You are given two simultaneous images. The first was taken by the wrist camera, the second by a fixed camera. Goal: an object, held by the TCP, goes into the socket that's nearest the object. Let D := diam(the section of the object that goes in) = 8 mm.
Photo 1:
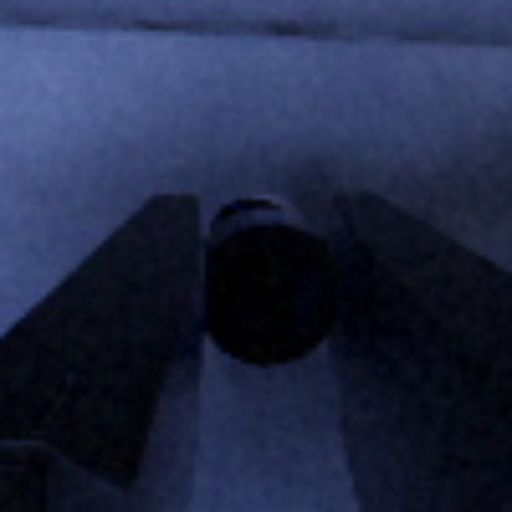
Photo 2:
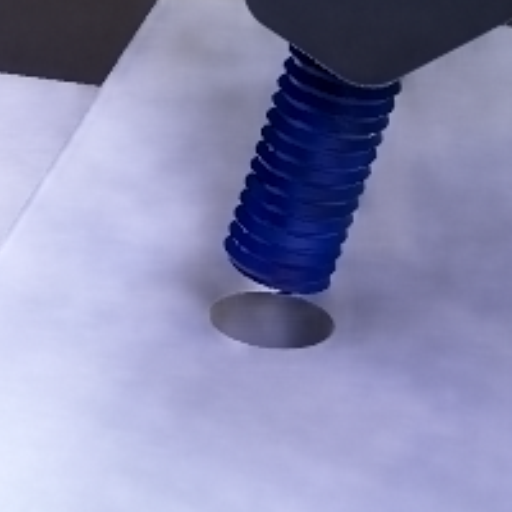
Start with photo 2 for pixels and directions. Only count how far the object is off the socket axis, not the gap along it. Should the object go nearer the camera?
No
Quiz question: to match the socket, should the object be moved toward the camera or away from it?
Away from it
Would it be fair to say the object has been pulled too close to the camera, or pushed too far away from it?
pulled
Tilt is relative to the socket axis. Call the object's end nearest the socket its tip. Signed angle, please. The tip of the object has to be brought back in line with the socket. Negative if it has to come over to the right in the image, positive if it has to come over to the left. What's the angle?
-10.8°
